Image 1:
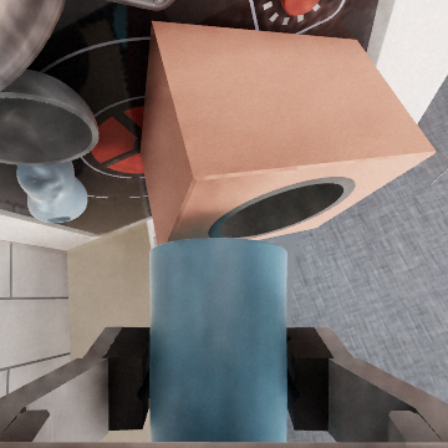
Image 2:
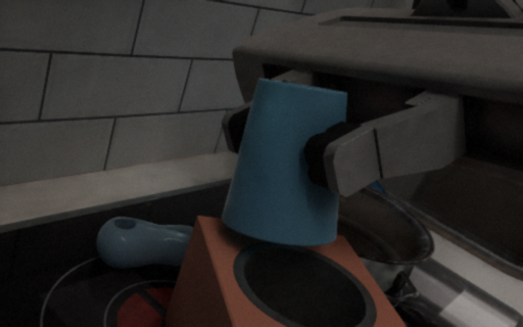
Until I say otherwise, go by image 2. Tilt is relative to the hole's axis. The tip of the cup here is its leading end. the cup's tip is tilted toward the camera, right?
yes
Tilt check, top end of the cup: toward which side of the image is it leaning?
Left
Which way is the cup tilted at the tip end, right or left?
Right
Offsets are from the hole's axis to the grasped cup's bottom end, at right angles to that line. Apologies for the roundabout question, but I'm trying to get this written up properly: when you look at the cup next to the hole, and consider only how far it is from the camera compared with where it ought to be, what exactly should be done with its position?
Move it closer to the camera
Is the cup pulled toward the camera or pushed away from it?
pushed
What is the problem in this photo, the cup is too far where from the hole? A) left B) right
A
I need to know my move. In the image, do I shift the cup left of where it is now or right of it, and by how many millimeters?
Right of it, 16.4 mm
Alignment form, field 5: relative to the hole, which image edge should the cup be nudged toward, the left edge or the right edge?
Right edge
